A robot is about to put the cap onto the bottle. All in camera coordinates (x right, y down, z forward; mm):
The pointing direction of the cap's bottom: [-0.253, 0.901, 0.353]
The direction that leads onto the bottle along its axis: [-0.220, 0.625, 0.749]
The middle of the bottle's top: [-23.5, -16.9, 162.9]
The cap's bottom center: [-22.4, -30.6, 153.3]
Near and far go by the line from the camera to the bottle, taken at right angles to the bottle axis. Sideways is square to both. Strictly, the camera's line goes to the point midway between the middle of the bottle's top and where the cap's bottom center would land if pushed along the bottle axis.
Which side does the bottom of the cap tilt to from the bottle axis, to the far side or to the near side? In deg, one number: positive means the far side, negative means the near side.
-28
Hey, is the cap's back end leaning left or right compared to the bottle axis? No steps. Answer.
right
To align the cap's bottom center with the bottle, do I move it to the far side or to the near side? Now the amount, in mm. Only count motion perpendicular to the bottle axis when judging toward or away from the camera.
4 mm to the near side
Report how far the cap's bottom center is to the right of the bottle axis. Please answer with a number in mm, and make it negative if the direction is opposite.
-2
